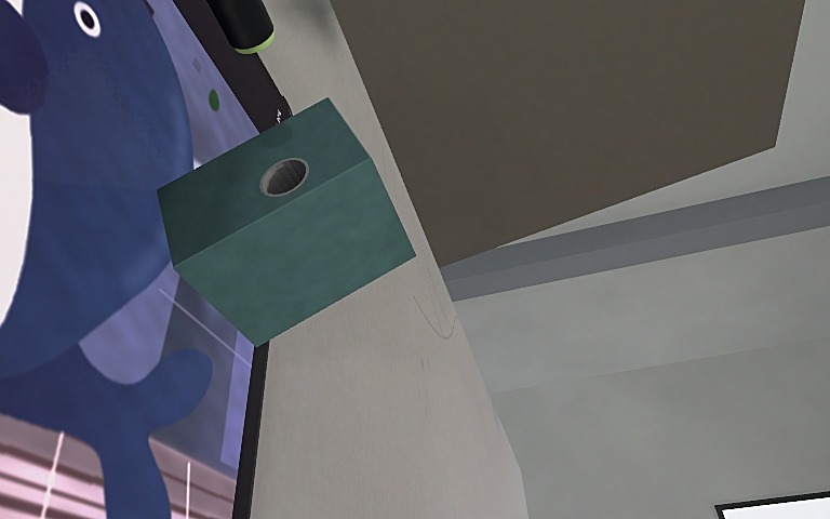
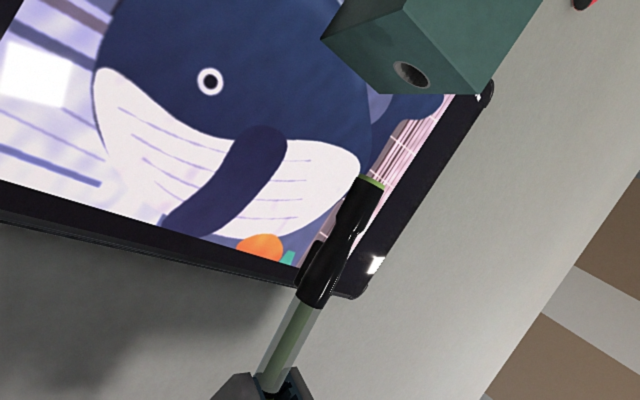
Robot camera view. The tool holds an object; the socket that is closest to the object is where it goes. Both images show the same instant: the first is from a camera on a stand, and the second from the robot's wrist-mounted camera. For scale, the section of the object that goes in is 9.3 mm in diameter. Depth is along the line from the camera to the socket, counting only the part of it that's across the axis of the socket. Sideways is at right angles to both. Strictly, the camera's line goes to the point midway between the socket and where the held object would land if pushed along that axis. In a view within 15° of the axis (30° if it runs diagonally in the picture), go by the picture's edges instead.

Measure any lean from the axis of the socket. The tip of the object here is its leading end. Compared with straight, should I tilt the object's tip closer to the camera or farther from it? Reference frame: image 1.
Closer to the camera.
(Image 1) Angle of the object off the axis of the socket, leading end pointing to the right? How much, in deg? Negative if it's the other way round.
-2
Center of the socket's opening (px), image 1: (284, 176)
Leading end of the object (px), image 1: (254, 40)
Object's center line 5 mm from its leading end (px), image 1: (243, 18)
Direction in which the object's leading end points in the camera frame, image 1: [0.19, 0.54, 0.82]
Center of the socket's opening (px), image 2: (411, 75)
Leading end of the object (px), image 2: (372, 179)
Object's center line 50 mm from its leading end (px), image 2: (294, 328)
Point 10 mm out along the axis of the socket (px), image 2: (393, 102)
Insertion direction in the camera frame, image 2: [0.55, -0.83, -0.03]
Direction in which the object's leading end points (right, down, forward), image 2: [0.46, -0.89, -0.03]
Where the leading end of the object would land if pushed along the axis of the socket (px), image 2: (438, 80)
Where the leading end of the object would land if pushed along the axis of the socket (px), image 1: (323, 164)
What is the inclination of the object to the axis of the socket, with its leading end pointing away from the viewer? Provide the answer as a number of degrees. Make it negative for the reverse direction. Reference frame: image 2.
-1
